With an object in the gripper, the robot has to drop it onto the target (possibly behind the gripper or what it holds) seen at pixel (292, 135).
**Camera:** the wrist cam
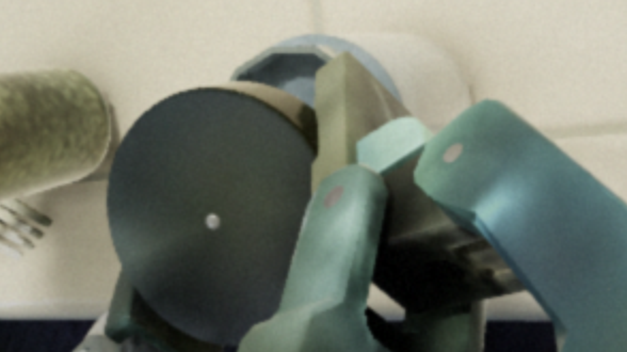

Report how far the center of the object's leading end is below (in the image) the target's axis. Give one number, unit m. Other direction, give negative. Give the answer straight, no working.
0.0096
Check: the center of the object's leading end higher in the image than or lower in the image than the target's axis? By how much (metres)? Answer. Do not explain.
Lower, 0.0096 m
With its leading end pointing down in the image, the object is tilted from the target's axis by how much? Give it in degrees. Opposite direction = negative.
-2
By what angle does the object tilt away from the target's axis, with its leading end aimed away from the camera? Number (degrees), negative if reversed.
-1
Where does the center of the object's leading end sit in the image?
x=246, y=204
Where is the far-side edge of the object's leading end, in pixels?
x=151, y=237
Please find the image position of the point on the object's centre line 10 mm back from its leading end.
x=220, y=218
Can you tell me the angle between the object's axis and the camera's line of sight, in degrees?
30 degrees
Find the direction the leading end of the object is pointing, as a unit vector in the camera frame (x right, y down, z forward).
[0.42, -0.17, 0.89]
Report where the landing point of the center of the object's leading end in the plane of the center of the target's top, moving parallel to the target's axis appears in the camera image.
x=307, y=178
